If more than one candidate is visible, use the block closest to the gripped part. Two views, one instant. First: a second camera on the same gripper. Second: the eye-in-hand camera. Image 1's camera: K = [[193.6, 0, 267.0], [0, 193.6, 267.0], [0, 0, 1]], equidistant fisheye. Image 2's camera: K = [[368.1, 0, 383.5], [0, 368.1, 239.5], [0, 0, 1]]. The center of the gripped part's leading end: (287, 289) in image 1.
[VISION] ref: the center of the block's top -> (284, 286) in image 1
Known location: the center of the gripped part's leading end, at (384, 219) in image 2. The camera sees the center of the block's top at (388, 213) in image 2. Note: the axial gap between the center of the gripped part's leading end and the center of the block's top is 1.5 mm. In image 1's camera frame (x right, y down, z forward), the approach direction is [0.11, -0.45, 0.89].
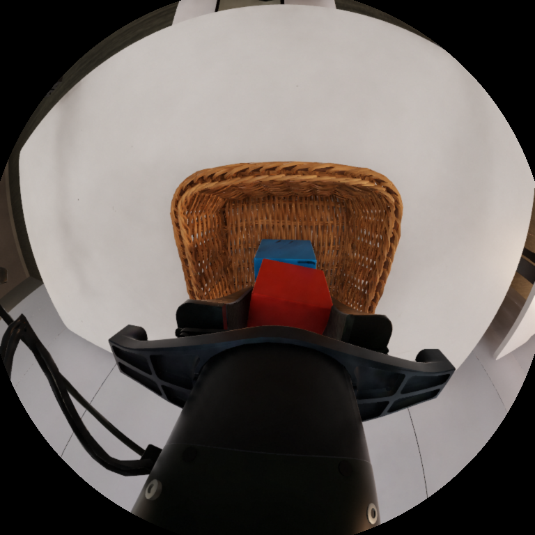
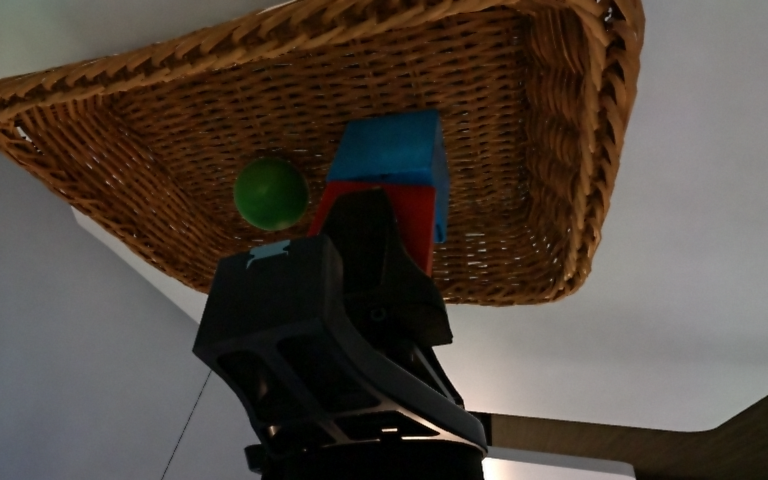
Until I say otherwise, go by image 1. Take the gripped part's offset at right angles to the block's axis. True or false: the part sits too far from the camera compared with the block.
True
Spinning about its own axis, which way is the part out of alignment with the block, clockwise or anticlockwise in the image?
It's out clockwise.
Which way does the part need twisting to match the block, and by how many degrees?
Counterclockwise, 10.7°
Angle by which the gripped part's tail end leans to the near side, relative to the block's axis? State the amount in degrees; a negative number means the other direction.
-0.3
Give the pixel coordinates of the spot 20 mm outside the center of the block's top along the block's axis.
(283, 300)
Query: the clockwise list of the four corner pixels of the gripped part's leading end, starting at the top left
(263, 257), (323, 270), (306, 316), (254, 306)
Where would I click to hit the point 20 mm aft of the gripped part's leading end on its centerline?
(286, 304)
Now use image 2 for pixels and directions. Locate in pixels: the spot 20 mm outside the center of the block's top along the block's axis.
(382, 244)
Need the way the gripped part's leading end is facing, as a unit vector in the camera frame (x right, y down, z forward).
[0.16, -0.76, 0.63]
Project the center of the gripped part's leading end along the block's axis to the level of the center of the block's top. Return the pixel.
(385, 217)
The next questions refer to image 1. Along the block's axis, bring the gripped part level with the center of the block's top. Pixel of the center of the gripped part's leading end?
(287, 288)
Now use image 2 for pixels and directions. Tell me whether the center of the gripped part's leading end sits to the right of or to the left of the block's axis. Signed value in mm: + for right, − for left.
-1
